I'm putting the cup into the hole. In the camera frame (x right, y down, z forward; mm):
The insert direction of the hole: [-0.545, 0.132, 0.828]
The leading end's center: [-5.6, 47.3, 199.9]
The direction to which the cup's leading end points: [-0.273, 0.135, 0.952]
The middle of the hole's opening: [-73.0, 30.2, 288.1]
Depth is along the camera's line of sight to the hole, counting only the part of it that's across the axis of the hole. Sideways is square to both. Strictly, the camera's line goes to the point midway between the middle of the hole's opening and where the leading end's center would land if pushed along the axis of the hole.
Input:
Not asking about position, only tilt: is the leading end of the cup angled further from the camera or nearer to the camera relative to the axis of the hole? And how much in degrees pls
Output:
further, 17°

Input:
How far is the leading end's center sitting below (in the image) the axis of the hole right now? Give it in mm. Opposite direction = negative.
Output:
31

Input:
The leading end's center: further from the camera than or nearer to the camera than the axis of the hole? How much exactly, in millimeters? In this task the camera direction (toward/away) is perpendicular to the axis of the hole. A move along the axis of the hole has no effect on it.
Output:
further, 10 mm

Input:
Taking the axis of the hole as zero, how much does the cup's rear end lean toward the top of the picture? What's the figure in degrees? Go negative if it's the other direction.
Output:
-1
